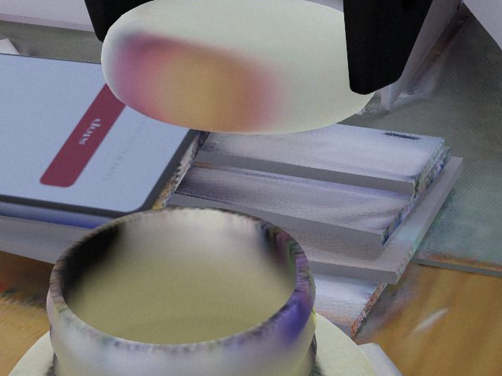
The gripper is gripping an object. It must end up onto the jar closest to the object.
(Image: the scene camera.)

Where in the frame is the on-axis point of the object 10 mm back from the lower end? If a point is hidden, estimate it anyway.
x=241, y=46
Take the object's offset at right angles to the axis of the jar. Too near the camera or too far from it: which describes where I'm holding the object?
Too far from it.
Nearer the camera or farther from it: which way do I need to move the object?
Nearer the camera.
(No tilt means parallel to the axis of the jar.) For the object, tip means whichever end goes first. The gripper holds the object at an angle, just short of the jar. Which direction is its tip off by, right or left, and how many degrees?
Left, 6 degrees
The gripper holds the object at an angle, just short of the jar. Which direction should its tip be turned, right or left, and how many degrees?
Right, 6 degrees
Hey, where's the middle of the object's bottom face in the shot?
x=238, y=99
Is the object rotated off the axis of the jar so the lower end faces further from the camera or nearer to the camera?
nearer
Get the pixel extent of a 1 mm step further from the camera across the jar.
3.0
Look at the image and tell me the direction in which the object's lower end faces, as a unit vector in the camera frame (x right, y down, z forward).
[-0.03, 0.93, 0.36]
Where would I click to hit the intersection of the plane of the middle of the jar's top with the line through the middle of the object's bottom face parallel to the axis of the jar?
x=243, y=213
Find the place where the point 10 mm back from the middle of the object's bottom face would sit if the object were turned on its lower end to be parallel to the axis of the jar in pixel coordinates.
x=236, y=50
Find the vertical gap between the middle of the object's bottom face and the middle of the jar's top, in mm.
25 mm
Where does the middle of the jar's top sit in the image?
x=179, y=274
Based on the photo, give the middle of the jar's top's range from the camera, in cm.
32.0 cm
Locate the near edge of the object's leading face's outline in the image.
x=245, y=139
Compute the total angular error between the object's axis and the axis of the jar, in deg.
12 deg
